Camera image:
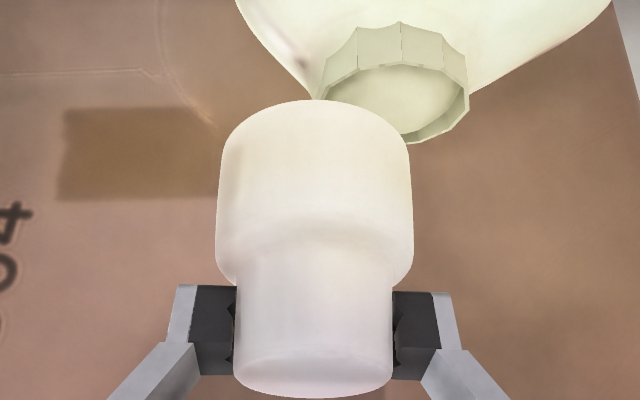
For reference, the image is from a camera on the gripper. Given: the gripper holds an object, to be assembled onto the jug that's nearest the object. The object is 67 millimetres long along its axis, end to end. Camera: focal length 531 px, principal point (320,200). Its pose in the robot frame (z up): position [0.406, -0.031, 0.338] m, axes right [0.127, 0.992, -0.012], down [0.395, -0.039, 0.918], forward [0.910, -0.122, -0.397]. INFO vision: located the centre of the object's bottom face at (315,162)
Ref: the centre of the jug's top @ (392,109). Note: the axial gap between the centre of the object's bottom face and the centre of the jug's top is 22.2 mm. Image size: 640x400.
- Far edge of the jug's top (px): (388,147)
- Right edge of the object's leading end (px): (407,159)
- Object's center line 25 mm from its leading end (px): (314,231)
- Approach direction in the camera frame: [0.01, -0.92, 0.40]
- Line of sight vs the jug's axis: 57°
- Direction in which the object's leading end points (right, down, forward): [0.01, -0.83, 0.56]
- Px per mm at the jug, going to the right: 3.0

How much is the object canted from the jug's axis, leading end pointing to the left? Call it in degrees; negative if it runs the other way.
1

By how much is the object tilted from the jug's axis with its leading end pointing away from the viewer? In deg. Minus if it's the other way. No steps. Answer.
11

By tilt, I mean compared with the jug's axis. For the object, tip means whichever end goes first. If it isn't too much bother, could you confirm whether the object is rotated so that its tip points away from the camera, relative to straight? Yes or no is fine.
Yes

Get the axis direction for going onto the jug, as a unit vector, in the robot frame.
[0.00, 0.00, -1.00]

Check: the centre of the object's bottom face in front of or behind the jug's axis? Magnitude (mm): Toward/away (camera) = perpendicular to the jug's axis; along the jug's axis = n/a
5.1 mm in front

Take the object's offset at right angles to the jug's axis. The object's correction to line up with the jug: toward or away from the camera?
Away

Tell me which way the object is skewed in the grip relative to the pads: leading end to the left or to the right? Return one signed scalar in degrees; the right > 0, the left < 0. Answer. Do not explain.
0

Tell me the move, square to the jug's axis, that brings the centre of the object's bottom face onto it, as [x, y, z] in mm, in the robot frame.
[6.5, 24.9, 0.0]

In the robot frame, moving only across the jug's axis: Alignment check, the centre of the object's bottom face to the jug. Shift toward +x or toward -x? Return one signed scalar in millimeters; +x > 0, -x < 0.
6.5

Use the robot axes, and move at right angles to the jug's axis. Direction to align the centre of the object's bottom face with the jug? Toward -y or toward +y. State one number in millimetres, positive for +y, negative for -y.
24.9

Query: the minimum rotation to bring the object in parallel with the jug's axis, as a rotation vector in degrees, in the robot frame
[2, 11, 0]
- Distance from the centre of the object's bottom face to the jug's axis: 25.7 mm
